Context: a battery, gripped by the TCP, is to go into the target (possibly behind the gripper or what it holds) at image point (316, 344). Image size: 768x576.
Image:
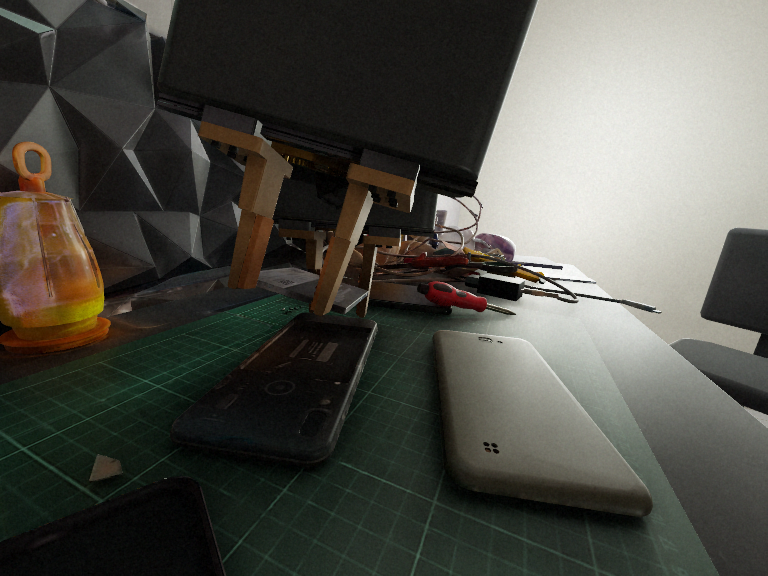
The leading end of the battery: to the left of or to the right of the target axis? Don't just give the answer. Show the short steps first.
Bottom at (313, 289), target at (316, 344)
Gap along the axis ≈ 38.5 mm
Pushed straight in, it lands at (311, 346)
Its miss has a component of 4.2 px to the left
Scale that way ≈ 1.56 px/mm
Offset = 4.2 / 1.56 = 2.7 mm
Final answer: left

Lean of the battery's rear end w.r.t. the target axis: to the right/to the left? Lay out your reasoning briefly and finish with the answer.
Bottom at (313, 289)
10 mm back along its center line: (317, 273)
If it were straight, that would be at (313, 273)
The difference has a component of 3.9 px to the right
At about 1.66 px/mm, that's 3.9 / 1.66 = 2.3 mm
Its rear end leans asin(2.3 / 10) = 13° that way, so its bottom points to the left
Final answer: right

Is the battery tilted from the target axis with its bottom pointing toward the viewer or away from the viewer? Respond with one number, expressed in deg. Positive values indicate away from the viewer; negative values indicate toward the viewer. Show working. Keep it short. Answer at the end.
If it were straight, the battery would be seen about 75° from end-on
It's seen about 79° from end-on
Its rear end leans 79 - 75 = 4° away from the viewer, so its bottom points toward the viewer
Final answer: -4

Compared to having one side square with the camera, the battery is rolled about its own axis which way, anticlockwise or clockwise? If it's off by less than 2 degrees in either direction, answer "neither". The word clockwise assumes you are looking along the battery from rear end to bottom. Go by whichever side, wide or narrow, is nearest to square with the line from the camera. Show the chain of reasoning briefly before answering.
Across its bottom, its midline runs from (269, 275) to (358, 303)
Square to the camera, that would run from (264, 276) to (358, 301)
So it's rolled about 16° clockwise
Final answer: clockwise

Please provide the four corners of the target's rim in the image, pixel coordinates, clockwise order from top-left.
(237, 368), (294, 319), (372, 328), (349, 383)

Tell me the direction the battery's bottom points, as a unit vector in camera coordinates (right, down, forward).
[-0.29, 0.95, 0.13]

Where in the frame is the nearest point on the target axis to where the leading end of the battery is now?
(317, 288)
